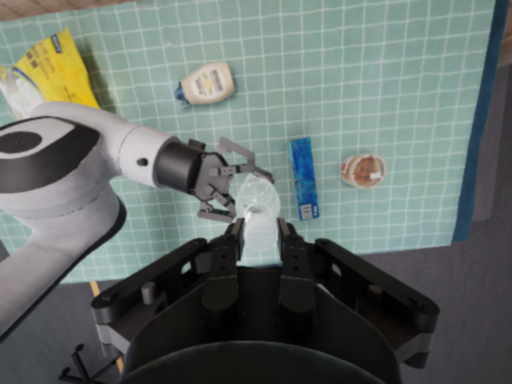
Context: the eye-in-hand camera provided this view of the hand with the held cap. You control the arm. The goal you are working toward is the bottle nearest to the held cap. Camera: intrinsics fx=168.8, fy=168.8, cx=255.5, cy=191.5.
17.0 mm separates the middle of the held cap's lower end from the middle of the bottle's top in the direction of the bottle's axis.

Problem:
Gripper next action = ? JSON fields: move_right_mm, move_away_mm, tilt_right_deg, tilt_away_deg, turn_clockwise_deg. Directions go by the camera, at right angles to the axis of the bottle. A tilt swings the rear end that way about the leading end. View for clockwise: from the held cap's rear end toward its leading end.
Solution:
{"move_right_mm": -2.5, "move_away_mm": -2.1, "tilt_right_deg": 1, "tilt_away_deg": 0, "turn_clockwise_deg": 0}
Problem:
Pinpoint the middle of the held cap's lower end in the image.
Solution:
(260, 229)
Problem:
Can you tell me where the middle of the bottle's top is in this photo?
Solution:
(257, 220)
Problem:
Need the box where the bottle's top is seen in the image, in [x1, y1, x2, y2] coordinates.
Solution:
[245, 208, 270, 232]
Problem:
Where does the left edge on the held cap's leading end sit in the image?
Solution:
(244, 229)
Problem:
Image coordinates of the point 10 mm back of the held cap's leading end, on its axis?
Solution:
(260, 234)
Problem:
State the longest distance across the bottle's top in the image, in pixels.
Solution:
26 px
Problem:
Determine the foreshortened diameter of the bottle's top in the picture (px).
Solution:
24 px
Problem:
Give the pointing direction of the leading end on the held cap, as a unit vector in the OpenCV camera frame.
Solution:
[0.03, -0.22, 0.98]
